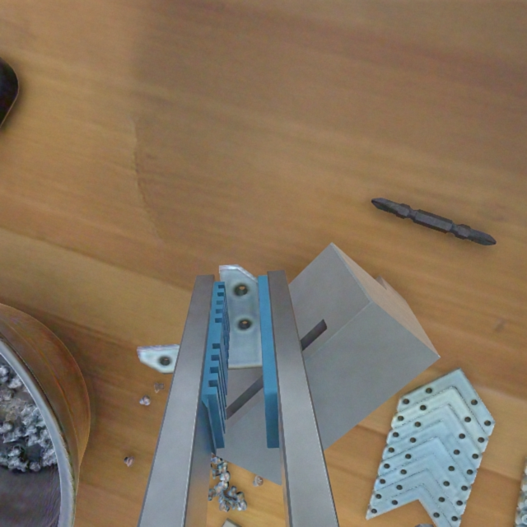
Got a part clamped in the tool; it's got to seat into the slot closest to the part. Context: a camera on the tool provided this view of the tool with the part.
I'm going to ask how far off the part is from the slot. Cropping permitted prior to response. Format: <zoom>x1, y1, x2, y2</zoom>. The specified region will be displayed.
<zoom>120, 200, 410, 490</zoom>
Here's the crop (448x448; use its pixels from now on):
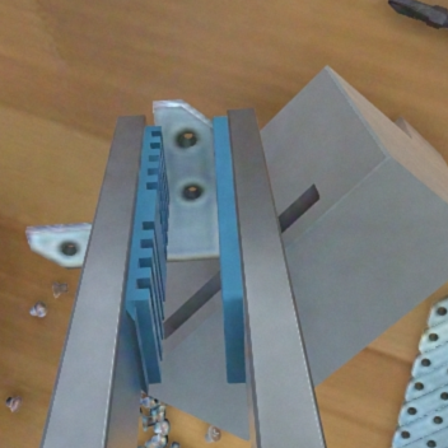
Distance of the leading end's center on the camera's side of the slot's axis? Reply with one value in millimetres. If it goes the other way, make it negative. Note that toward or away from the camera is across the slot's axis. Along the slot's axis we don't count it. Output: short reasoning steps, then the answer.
Leading end at (225, 256), slot at (236, 264)
Gap along the axis ≈ 0.6 mm
Pushed straight in, it lands at (227, 257)
Its miss has a component of 11.6 px away from the camera
Scale that way ≈ 2.29 px/mm
Offset = 11.6 / 2.29 = 5.1 mm
Answer: -5.1
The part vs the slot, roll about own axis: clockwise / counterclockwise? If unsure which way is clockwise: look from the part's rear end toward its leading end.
Clockwise
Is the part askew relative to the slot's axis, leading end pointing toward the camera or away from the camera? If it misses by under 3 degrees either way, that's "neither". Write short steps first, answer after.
Leading end at (225, 256)
30 mm back along its center line: (127, 196)
If it were straight, that would be at (127, 195)
The difference has a component of 0.1 px toward the camera
At about 1.64 px/mm, that's 0.1 / 1.64 = 0.1 mm
Its rear end leans asin(0.1 / 30) = 0° that way
Answer: neither
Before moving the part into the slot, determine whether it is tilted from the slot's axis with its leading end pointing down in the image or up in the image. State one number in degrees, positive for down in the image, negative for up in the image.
-1
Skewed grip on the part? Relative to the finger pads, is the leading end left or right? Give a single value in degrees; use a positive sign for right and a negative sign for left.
45
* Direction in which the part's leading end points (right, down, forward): [0.73, 0.55, 0.40]
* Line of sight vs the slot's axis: 57 degrees
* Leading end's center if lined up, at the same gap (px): (234, 263)
